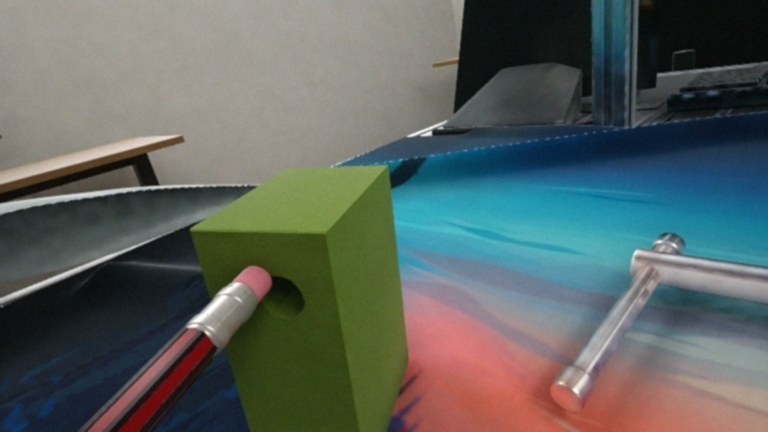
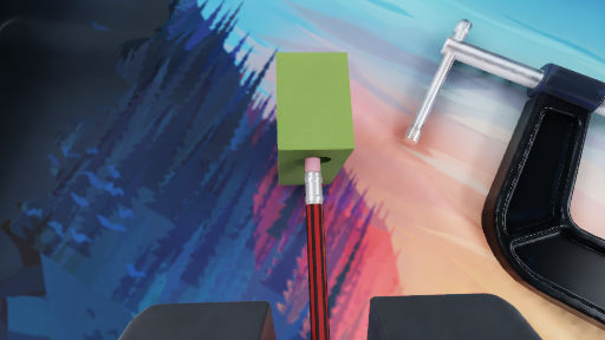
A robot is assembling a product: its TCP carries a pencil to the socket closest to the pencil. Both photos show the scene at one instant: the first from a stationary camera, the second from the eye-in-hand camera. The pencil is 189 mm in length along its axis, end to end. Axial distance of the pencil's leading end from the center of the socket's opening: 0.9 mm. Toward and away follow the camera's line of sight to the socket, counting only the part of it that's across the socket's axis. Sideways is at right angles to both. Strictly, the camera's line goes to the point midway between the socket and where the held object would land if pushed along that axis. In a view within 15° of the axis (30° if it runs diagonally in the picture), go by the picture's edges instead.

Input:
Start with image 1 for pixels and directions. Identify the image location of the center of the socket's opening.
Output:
(281, 298)

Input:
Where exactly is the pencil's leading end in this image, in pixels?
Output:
(259, 277)

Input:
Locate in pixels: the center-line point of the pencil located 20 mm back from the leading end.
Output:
(204, 336)

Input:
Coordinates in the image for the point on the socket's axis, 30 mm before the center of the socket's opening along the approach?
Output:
(197, 395)

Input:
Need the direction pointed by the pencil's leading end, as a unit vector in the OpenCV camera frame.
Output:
[0.26, -0.43, 0.86]

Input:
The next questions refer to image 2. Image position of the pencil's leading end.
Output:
(312, 158)

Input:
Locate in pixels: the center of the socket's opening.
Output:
(319, 160)

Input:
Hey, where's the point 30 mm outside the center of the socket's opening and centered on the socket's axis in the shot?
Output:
(322, 220)

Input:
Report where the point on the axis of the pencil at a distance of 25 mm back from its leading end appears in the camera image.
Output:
(314, 211)

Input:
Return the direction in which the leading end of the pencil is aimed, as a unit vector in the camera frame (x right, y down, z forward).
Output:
[-0.04, -0.98, 0.20]

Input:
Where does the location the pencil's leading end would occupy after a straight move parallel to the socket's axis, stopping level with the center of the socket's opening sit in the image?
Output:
(312, 156)

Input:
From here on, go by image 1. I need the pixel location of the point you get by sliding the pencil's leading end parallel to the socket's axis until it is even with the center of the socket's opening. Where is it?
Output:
(261, 275)

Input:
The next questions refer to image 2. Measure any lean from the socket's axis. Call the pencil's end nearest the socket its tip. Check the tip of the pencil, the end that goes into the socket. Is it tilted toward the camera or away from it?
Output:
Toward the camera

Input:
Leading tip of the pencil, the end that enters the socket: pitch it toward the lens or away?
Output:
Away

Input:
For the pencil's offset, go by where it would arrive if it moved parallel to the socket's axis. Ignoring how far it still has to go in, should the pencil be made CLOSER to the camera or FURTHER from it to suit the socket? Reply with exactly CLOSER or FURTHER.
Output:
FURTHER

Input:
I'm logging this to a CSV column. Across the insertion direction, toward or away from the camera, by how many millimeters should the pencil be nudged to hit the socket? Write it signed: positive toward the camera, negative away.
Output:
-6

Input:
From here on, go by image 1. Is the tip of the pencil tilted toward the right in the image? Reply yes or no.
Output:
no
